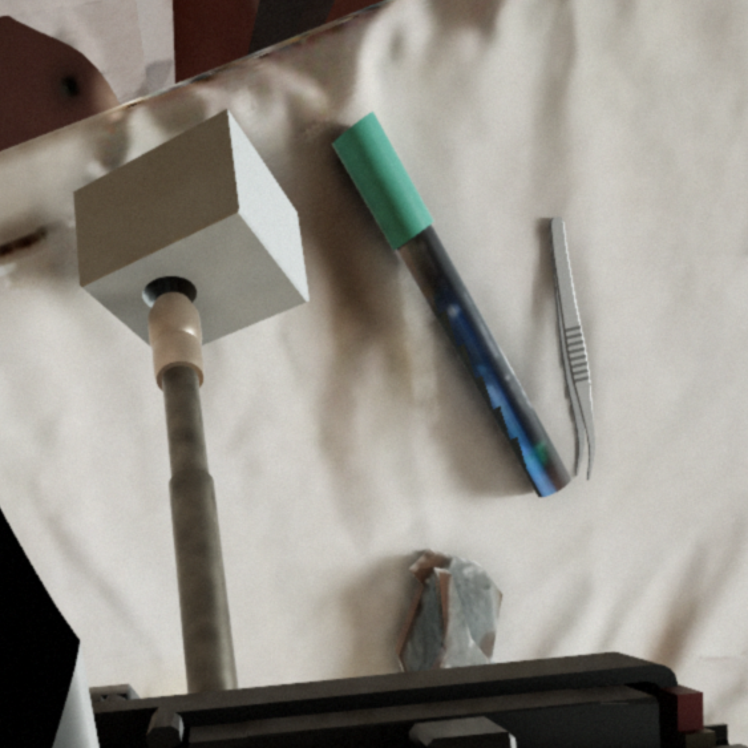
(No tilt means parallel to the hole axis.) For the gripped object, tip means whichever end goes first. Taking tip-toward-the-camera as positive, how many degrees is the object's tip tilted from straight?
-13.1 degrees
